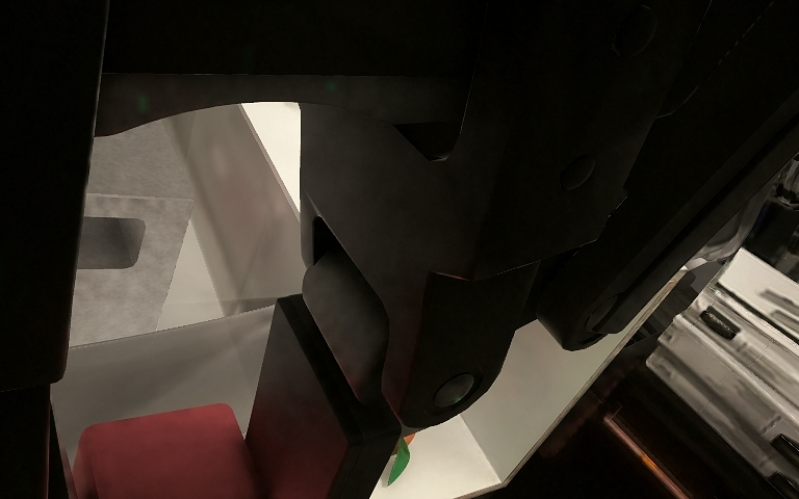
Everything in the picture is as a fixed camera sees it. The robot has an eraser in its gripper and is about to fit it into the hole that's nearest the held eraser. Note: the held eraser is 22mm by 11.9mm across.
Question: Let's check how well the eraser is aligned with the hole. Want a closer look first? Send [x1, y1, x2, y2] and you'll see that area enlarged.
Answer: [0, 9, 490, 499]
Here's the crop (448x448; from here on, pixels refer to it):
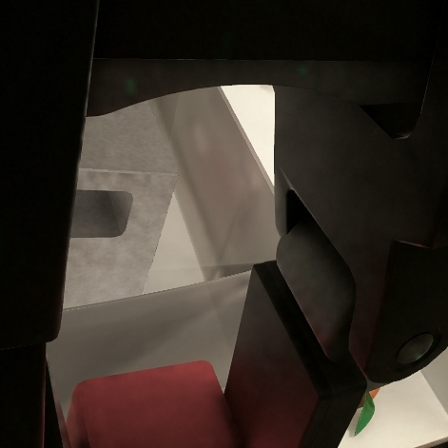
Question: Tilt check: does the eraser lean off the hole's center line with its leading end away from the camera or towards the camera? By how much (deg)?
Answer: away, 1°
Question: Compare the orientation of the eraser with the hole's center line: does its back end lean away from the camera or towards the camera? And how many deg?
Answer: towards, 1°
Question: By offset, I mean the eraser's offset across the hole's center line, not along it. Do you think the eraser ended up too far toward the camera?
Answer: Yes
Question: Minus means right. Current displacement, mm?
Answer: -4.1 mm
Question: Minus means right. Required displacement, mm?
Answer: 4.1 mm
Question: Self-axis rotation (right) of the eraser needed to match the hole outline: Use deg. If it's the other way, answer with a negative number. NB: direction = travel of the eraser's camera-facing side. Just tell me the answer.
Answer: 0
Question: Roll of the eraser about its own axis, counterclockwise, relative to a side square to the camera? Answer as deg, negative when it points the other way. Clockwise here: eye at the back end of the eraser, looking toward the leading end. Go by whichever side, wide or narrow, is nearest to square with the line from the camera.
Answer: -19
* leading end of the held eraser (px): [140, 386]
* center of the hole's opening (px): [72, 214]
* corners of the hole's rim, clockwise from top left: [10, 187], [135, 191], [123, 237], [5, 238]
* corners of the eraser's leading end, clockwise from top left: [72, 376], [211, 354], [194, 394], [62, 422]
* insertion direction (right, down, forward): [-0.47, -0.66, 0.60]
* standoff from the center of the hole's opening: 51.1 mm
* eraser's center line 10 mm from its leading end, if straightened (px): [154, 440]
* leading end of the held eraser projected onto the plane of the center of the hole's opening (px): [88, 193]
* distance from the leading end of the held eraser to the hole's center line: 6.5 mm
